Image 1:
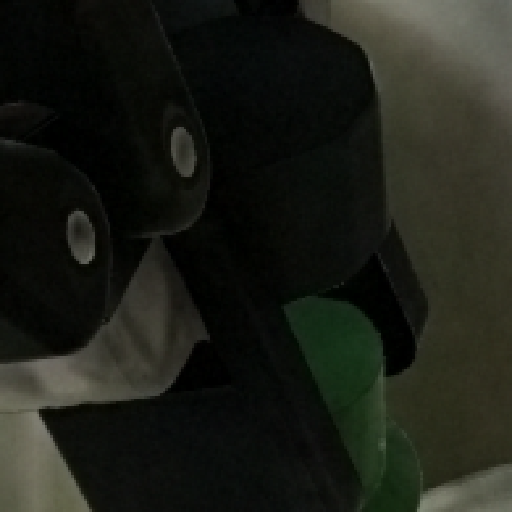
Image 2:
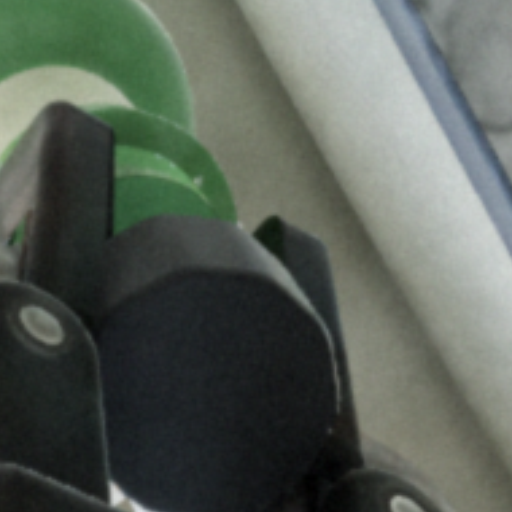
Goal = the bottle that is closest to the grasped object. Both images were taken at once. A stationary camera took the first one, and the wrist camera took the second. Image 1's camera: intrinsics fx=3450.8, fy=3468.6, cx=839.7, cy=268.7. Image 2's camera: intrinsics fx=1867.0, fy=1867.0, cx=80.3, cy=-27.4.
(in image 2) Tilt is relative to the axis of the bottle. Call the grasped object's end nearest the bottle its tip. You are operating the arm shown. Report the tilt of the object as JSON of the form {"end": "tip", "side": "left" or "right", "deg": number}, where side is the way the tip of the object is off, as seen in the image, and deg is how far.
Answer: {"end": "tip", "side": "right", "deg": 2.7}
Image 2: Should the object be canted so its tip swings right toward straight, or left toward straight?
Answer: Left
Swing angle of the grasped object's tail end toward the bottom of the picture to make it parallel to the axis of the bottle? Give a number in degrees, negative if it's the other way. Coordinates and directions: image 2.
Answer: -5.4
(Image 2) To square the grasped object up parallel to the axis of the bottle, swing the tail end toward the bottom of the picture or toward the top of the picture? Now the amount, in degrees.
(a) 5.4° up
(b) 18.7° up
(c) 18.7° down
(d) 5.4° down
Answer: a
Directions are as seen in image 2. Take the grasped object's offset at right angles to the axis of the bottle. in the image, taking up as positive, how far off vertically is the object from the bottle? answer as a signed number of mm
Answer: -1 mm
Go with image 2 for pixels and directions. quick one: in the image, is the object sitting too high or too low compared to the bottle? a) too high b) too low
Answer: b
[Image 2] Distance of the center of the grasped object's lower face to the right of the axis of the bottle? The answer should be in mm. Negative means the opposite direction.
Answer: 1
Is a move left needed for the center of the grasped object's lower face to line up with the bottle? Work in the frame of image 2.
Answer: yes
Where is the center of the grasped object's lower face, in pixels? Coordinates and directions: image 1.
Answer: (256, 229)
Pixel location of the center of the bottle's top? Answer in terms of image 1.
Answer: (268, 350)
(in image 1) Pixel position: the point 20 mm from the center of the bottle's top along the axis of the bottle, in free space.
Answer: (270, 169)
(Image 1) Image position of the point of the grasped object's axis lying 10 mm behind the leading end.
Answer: (244, 133)
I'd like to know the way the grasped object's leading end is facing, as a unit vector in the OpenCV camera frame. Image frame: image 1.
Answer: [-0.01, 0.78, 0.62]
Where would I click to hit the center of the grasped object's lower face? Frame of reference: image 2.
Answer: (177, 332)
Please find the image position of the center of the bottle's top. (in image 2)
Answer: (136, 276)
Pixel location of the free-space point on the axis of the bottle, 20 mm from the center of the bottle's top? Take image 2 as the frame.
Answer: (178, 333)
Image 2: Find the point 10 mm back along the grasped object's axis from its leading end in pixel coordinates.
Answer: (196, 376)
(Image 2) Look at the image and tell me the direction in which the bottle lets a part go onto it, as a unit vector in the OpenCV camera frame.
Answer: [-0.15, -0.09, 0.98]
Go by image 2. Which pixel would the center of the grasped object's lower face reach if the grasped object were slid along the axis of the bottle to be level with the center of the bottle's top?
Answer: (147, 290)
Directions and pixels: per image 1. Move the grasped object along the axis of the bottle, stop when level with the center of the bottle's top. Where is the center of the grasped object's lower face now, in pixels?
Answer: (255, 360)
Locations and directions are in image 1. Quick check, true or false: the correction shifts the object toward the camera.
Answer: False
